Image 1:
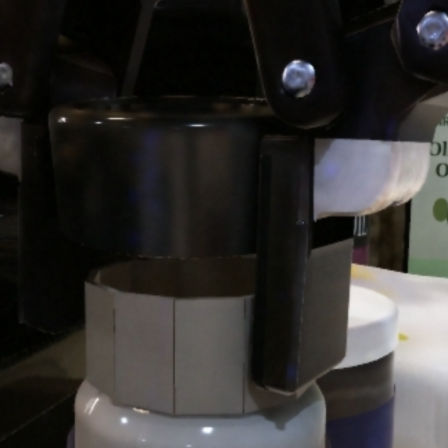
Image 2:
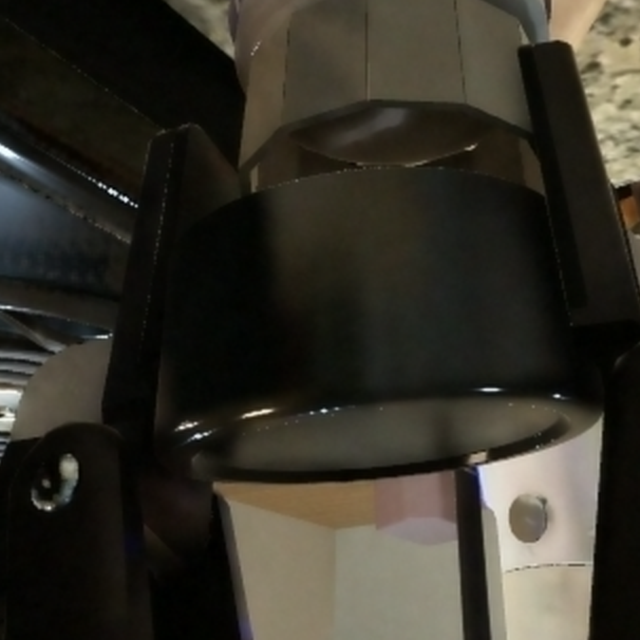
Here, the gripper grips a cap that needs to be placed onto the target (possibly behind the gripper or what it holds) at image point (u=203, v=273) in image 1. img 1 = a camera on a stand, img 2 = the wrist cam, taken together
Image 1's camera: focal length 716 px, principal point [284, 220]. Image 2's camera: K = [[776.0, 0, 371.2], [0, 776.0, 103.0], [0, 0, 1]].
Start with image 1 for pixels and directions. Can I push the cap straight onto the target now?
No. Swing the cap's rear end 3° right and 6° away from the camera, pivoting on its leading end. Shift the cap 1.6 mm right and 2.8 mm towards the camera. Then slide it straight on.
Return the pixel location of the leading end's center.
[194, 227]
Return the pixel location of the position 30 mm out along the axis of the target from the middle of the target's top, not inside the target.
[204, 96]
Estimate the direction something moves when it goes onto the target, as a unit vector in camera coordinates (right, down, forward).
[-0.02, 0.99, 0.12]
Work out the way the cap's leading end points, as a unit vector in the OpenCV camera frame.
[0.02, 0.97, 0.22]
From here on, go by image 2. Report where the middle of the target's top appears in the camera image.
[398, 198]
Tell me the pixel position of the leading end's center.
[372, 253]
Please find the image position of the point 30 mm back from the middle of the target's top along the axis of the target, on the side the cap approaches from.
[407, 461]
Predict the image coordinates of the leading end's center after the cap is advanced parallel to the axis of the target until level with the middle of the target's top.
[372, 196]
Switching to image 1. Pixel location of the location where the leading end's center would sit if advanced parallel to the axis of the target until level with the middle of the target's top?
[194, 270]
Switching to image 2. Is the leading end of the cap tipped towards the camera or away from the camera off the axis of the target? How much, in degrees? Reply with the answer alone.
6° towards
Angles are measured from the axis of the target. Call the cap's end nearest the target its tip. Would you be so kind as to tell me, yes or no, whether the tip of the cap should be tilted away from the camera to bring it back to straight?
Yes
